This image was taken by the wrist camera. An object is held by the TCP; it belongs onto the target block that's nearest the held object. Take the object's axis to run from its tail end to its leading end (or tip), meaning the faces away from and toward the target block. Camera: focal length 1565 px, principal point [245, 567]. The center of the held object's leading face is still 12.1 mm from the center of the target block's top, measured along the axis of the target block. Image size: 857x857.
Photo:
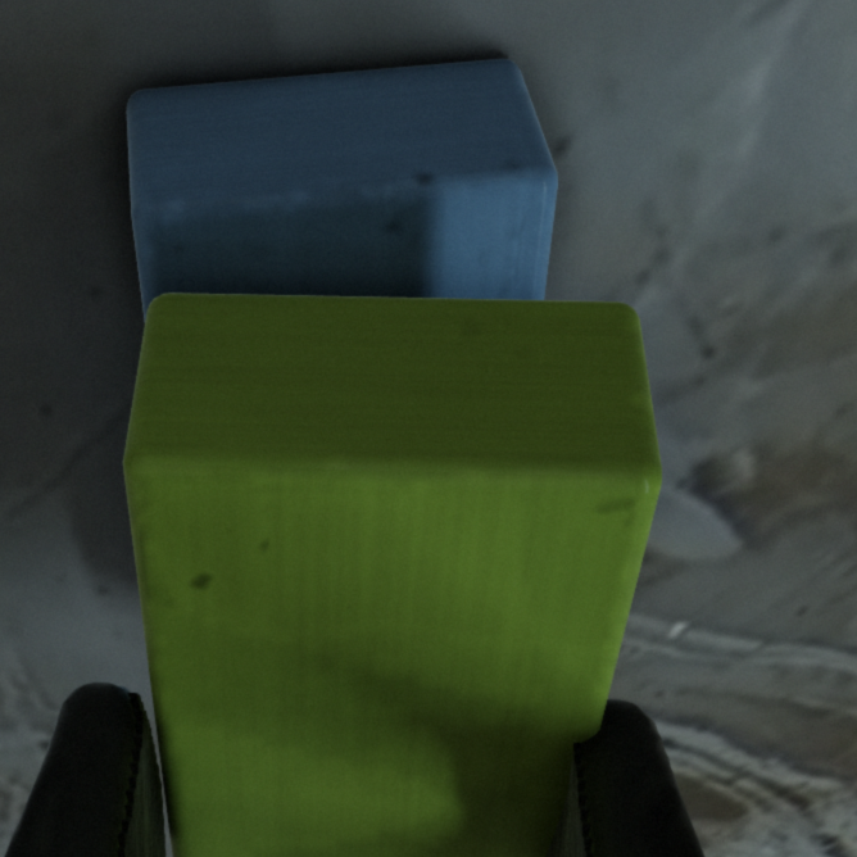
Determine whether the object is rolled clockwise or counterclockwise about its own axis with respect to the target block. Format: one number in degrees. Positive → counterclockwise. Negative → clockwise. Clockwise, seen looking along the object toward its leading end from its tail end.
-1.0
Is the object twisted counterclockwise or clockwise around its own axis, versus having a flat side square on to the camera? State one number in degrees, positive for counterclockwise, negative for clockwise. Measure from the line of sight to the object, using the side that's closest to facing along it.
-1.4
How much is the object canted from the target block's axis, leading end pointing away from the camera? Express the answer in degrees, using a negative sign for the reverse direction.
0.0
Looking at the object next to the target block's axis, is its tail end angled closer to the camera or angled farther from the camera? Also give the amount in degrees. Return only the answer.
0.0 degrees
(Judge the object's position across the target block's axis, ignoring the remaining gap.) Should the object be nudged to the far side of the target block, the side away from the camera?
Yes
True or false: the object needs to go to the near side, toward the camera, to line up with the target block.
False
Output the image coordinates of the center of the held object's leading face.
[375, 596]
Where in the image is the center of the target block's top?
[347, 504]
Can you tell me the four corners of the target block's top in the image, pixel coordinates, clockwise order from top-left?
[126, 209], [569, 171], [500, 709], [192, 737]
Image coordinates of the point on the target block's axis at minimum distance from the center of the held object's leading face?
[367, 620]
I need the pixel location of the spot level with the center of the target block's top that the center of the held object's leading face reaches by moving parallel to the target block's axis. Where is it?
[355, 480]
